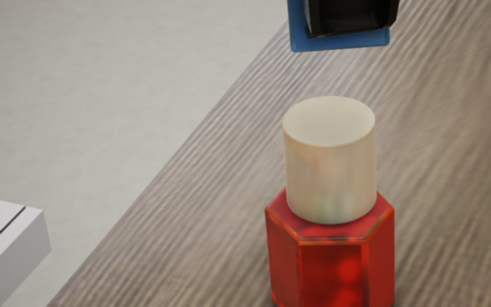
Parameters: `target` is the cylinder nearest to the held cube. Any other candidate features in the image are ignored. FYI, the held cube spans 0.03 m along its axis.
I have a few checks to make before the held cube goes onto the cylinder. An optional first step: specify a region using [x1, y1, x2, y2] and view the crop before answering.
[250, 0, 480, 230]
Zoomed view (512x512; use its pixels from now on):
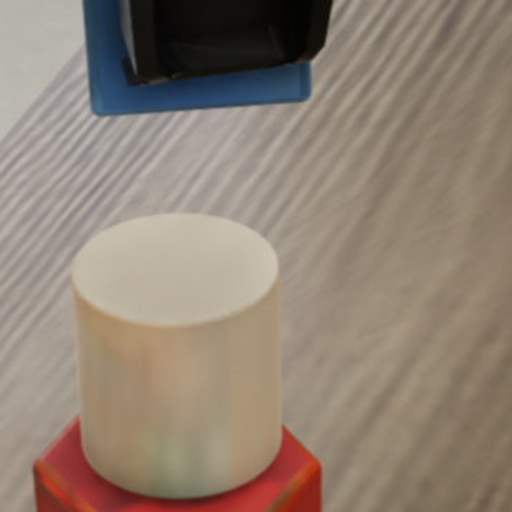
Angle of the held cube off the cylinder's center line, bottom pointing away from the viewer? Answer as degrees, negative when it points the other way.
1
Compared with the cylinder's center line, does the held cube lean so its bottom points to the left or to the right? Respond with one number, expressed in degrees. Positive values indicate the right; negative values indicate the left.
1
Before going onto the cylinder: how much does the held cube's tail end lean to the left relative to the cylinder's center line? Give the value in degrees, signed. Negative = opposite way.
1
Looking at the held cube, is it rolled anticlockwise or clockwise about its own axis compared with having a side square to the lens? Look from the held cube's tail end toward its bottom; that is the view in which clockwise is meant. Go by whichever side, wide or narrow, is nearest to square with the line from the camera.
anticlockwise
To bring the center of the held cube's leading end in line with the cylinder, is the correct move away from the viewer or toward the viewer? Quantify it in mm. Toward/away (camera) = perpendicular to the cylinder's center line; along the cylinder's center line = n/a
toward, 2.9 mm
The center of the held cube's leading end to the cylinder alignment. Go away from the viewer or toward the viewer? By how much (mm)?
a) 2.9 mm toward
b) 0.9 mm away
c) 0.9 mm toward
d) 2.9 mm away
a
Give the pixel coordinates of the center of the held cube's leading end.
(195, 57)
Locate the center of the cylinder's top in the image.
(174, 265)
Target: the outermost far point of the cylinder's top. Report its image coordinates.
(172, 210)
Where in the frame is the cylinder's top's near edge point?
(176, 323)
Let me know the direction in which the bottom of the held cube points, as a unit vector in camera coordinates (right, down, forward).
[0.09, 0.82, 0.56]
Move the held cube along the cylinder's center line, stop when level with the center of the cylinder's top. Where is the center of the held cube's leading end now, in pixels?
(202, 253)
